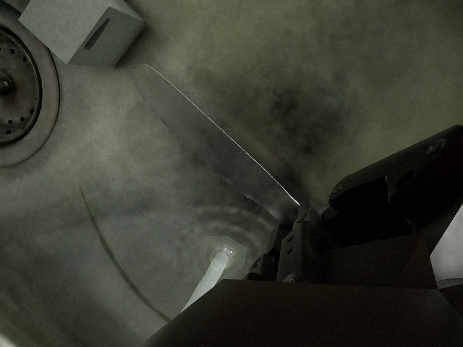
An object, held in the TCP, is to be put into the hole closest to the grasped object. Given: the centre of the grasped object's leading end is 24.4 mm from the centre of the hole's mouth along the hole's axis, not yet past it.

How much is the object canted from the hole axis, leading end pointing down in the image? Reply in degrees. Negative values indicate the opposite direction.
1

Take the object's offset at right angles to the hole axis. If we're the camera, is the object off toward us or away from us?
toward us

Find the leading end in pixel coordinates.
(132, 68)

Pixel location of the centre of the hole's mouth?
(97, 34)

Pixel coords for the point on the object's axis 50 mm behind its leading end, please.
(208, 138)

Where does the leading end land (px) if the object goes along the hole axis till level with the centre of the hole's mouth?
(95, 33)

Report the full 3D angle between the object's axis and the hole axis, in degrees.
1°
